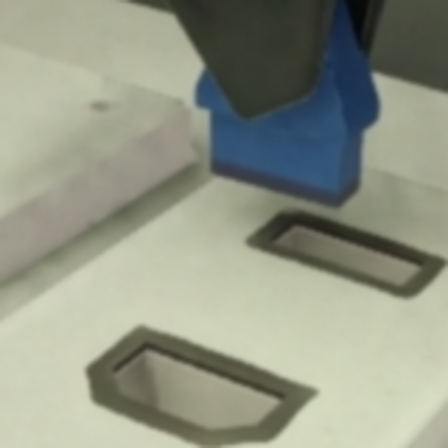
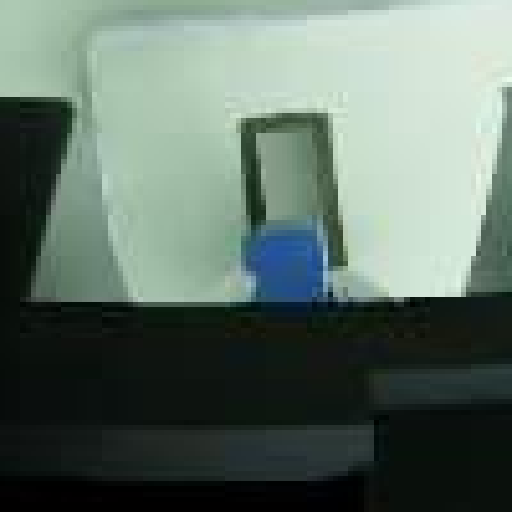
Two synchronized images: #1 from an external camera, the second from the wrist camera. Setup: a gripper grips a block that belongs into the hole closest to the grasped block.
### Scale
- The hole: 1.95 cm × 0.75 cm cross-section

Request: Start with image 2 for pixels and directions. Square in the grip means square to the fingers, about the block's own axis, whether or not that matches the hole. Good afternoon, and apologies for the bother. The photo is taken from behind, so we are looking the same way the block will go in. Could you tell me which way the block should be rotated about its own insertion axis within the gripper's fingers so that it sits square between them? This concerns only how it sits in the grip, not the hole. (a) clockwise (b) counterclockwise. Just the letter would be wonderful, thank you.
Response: a
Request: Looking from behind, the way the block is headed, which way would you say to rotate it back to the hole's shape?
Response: Clockwise.
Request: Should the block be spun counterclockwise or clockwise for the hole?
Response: Clockwise
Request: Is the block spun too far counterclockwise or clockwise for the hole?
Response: Counterclockwise
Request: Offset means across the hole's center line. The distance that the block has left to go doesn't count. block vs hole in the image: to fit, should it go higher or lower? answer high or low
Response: high
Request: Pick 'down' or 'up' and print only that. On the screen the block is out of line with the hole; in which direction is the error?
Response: down
